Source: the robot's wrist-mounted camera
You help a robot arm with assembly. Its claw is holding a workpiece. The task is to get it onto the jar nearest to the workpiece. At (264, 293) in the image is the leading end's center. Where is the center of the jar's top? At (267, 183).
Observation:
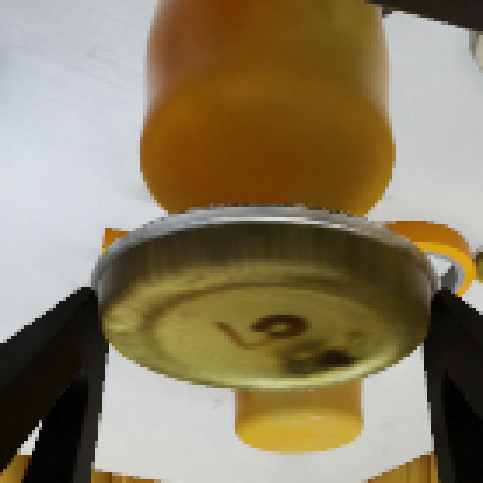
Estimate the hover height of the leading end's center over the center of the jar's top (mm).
26 mm
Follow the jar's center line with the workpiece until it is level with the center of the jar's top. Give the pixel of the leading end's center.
(264, 176)
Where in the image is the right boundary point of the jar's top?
(388, 182)
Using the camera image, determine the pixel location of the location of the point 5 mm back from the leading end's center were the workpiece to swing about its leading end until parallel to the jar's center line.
(264, 319)
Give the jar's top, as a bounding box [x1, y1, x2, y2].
[146, 94, 387, 250]
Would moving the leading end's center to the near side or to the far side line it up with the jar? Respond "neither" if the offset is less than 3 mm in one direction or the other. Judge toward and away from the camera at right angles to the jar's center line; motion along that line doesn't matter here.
neither
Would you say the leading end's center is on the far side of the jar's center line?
No
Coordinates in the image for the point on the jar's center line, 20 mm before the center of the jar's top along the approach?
(267, 269)
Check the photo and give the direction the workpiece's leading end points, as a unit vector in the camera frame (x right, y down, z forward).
[0.00, -0.76, 0.65]
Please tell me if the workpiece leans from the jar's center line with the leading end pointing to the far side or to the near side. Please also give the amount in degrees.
Near side, 4 degrees
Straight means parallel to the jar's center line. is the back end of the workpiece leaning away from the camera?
yes
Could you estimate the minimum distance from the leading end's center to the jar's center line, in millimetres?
2 mm
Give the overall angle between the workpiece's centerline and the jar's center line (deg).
4 degrees
